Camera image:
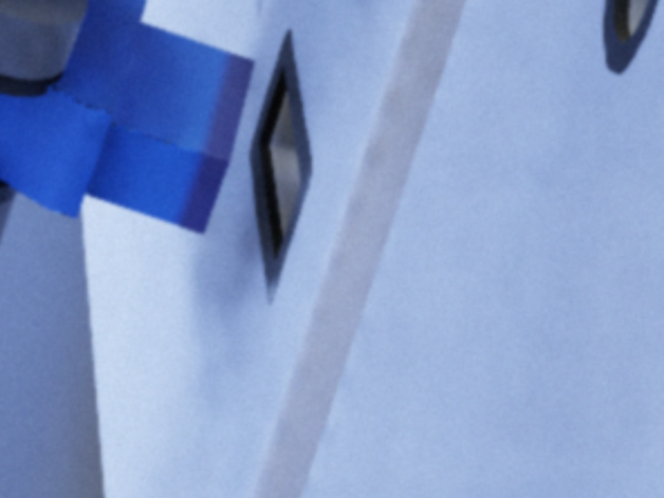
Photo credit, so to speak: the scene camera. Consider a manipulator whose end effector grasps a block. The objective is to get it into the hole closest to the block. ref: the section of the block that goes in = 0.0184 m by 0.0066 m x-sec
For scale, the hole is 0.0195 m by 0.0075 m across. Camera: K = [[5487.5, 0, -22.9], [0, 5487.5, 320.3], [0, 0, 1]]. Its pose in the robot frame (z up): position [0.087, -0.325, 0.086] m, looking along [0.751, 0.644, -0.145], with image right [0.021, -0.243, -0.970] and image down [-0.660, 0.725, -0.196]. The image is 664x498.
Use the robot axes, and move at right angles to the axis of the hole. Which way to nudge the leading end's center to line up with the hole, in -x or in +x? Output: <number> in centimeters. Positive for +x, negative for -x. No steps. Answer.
+0.21

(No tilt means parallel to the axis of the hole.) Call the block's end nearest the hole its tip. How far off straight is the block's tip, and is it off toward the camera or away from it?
8.3°, toward the camera

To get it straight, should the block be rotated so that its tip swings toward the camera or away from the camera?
Away from the camera

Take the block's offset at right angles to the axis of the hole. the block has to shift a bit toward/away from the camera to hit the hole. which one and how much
away, 3.0 mm

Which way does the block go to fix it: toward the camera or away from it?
Away from the camera, 3.0 mm.

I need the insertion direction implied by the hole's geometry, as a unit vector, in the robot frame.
[0.00, 0.00, -1.00]

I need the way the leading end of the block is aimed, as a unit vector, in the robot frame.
[-0.19, 0.00, -0.98]
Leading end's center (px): [230, 146]
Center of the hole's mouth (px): [279, 161]
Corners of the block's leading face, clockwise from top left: [255, 60], [229, 163], [203, 235], [230, 130]
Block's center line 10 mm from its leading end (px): [108, 105]
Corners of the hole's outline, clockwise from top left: [283, 61], [301, 182], [275, 264], [258, 141]
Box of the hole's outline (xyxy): [258, 61, 301, 264]
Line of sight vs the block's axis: 87.8°
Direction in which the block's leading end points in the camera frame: [0.95, 0.32, 0.01]
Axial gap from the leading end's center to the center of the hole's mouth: 0.46 cm
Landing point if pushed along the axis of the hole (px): [287, 158]
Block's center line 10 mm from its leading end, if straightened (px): [105, 120]
